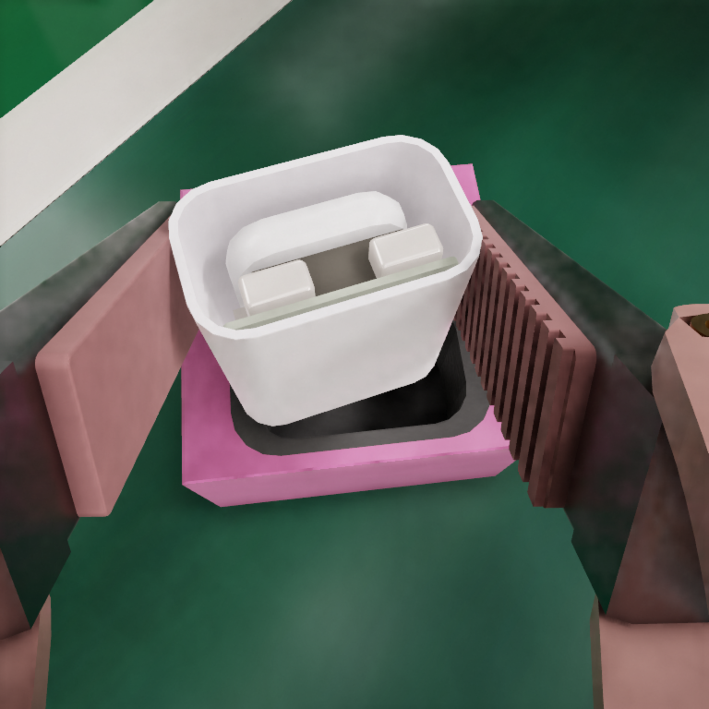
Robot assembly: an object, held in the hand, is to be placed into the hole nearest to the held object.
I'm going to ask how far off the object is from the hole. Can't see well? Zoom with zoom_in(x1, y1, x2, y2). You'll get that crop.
zoom_in(120, 90, 550, 520)
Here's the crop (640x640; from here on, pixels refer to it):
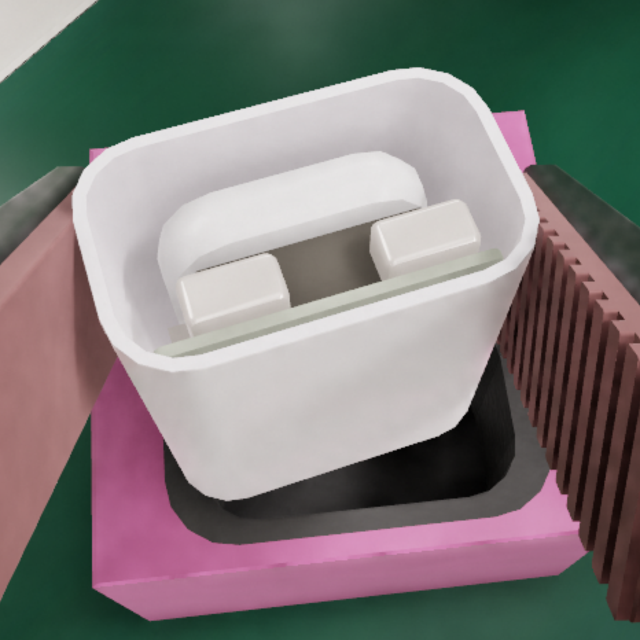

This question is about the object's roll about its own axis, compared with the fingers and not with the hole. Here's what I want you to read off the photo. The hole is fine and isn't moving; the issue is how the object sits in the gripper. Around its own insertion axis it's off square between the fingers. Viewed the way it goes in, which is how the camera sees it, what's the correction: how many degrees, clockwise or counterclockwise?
17.9 degrees clockwise

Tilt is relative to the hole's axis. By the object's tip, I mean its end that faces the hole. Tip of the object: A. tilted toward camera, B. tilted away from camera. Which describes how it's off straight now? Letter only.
A

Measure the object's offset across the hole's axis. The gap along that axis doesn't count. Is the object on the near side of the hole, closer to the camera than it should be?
No

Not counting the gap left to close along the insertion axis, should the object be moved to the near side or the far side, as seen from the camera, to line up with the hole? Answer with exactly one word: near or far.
near

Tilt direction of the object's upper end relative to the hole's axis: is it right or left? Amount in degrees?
0.8° right

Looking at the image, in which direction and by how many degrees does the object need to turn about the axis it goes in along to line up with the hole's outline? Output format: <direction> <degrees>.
clockwise 12.7

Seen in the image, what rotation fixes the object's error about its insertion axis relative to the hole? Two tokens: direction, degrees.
clockwise 12.7

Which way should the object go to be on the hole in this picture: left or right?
right
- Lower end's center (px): (314, 389)
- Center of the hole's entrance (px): (354, 411)
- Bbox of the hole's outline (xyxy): [197, 314, 514, 518]
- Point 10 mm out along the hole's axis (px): (354, 386)
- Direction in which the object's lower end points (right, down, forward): [-0.02, 0.39, 0.92]
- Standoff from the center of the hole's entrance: 1.5 mm
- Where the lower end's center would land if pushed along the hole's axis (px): (315, 393)
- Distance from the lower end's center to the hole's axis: 6.5 mm
